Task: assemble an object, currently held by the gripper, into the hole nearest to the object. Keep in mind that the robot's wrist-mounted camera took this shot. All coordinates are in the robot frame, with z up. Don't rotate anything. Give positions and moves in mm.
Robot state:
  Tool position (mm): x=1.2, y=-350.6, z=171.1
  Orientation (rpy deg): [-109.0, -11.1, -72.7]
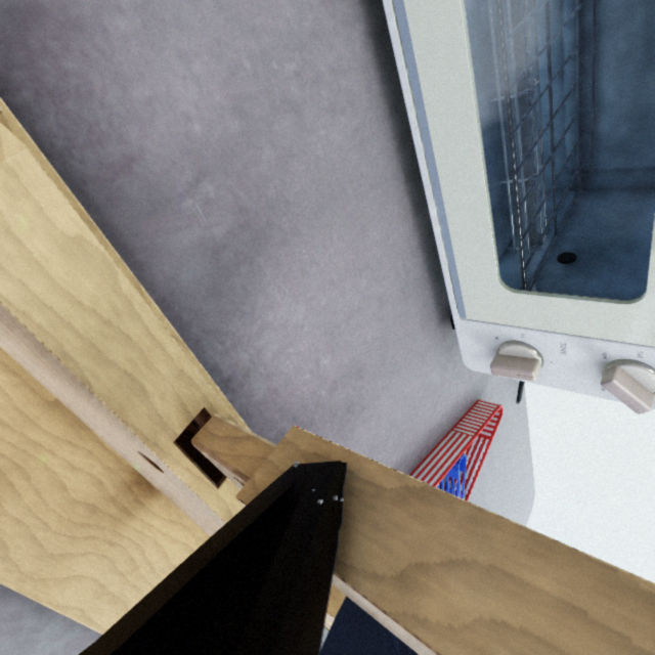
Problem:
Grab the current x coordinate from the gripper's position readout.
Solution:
1.2

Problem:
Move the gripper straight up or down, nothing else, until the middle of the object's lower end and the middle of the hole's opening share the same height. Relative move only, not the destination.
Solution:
x=0.0, y=0.0, z=-5.2
